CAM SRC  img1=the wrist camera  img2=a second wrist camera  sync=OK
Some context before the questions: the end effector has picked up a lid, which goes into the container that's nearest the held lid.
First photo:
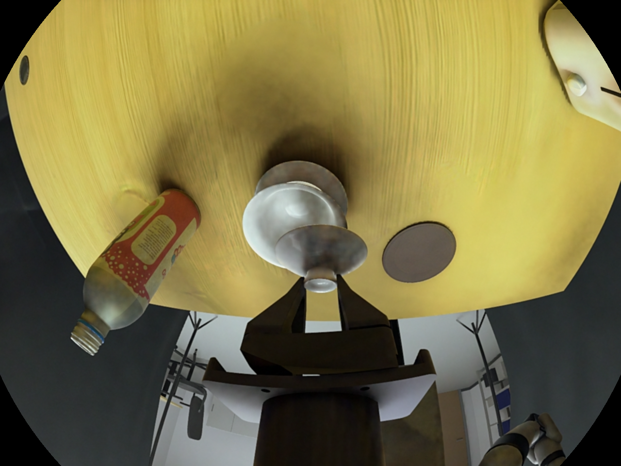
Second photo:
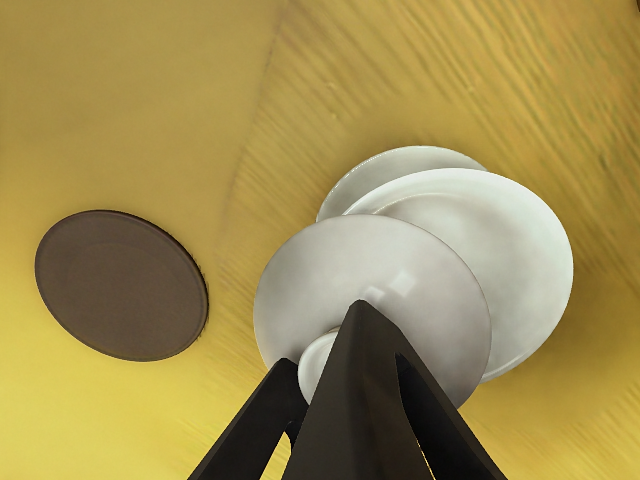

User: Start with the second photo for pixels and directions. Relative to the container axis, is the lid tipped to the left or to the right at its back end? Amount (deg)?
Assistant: 7 deg left

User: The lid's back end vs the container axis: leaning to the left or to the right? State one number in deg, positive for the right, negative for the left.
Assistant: -7

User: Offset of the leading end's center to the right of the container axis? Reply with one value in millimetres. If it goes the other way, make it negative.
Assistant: -25.7

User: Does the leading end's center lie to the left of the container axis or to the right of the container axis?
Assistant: left

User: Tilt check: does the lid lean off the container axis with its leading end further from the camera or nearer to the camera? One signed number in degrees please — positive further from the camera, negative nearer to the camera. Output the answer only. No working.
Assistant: 13

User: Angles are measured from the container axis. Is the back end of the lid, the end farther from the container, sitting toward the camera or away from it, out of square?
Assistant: Toward the camera
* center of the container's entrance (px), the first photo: (294, 232)
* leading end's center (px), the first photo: (321, 253)
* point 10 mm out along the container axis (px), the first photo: (292, 239)
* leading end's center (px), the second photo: (362, 328)
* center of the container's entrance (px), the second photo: (435, 297)
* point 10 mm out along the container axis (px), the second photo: (443, 314)
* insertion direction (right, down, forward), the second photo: [0.06, -0.37, 0.93]
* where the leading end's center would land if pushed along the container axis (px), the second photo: (360, 308)
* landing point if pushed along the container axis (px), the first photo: (321, 244)
